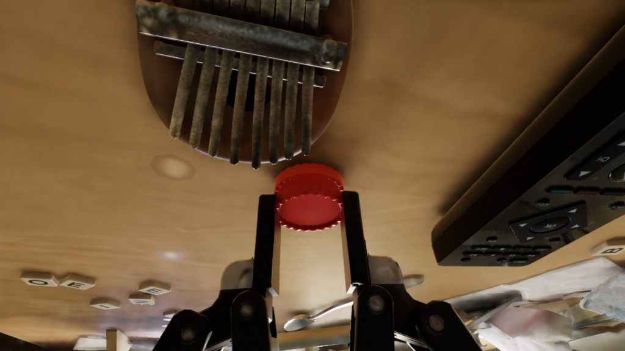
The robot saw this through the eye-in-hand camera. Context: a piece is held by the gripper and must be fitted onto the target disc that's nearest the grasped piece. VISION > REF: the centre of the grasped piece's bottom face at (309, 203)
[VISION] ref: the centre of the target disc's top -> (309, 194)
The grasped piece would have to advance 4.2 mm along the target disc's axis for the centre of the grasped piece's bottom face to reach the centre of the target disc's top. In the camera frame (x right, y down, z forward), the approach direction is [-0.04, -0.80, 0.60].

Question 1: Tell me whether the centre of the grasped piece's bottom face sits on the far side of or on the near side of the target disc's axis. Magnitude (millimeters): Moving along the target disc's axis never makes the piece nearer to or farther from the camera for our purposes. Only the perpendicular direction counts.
Far side, 0.3 mm
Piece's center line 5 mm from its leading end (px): (309, 212)
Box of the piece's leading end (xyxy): [273, 181, 345, 220]
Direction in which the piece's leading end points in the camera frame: [-0.02, -0.79, 0.62]
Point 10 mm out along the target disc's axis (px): (309, 214)
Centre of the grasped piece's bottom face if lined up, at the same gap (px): (309, 202)
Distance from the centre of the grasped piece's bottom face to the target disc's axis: 0.3 mm
